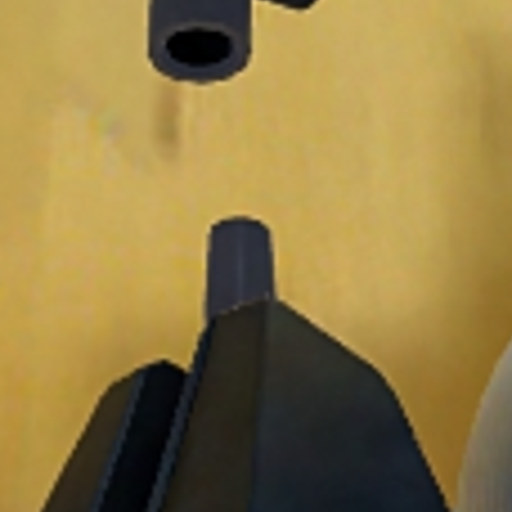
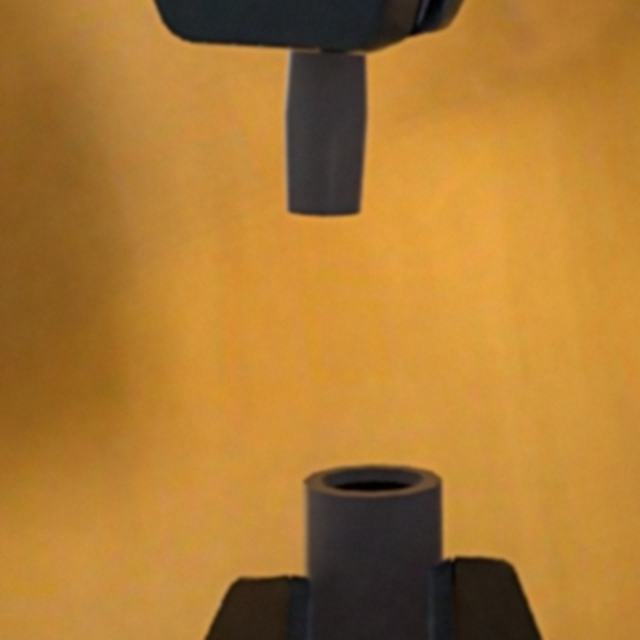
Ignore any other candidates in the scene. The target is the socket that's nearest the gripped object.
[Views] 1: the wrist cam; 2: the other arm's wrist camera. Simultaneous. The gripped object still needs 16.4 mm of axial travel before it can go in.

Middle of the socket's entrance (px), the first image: (199, 52)

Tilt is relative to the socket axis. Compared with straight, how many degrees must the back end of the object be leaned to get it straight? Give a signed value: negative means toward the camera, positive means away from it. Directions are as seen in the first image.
+4.5°

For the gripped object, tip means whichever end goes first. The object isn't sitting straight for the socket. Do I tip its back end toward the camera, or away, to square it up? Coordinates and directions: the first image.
Away
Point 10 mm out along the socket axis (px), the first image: (195, 158)

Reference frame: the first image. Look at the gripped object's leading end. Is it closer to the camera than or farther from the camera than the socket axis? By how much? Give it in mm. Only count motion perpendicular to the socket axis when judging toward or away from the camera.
0 mm
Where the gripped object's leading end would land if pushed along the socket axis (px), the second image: (321, 486)
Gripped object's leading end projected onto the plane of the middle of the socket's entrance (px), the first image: (241, 52)
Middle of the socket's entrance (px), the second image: (371, 481)
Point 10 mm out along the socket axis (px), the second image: (372, 315)
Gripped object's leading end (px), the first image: (239, 234)

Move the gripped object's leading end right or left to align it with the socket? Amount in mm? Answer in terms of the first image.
3 mm left

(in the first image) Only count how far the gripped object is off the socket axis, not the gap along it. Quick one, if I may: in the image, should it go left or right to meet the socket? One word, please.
left
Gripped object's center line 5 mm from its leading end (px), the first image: (240, 295)
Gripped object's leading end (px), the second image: (324, 211)

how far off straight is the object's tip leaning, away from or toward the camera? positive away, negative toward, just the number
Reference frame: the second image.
+4.5°
